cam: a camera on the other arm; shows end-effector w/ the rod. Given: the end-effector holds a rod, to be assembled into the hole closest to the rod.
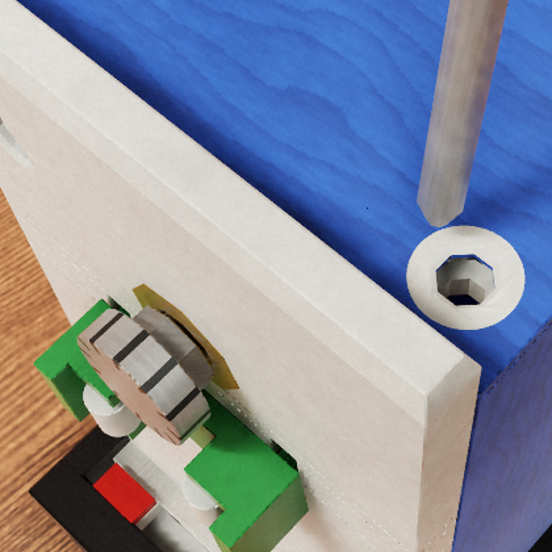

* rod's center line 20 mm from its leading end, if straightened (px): [442, 147]
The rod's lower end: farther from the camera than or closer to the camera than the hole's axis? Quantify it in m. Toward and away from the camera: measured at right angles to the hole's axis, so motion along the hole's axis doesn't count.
0.007 m farther
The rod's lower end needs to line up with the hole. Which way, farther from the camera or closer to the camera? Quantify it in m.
0.007 m closer
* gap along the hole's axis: 0.005 m
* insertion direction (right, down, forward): [0.06, 0.47, 0.88]
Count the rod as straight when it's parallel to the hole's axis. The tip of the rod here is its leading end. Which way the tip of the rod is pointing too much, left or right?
It points too much to the left.
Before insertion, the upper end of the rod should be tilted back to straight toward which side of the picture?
Left
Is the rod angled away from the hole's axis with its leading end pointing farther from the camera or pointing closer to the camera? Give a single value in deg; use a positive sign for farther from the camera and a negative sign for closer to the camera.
-7.8
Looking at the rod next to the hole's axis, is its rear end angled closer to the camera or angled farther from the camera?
farther
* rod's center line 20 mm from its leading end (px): [453, 133]
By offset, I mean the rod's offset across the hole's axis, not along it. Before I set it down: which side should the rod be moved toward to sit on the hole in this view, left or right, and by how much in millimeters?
Right, 5 millimeters
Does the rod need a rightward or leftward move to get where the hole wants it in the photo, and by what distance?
Rightward, 5 mm
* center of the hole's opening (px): [465, 276]
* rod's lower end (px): [437, 219]
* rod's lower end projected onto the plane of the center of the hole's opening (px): [436, 235]
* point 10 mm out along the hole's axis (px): [469, 245]
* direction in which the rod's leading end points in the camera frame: [-0.03, 0.58, 0.82]
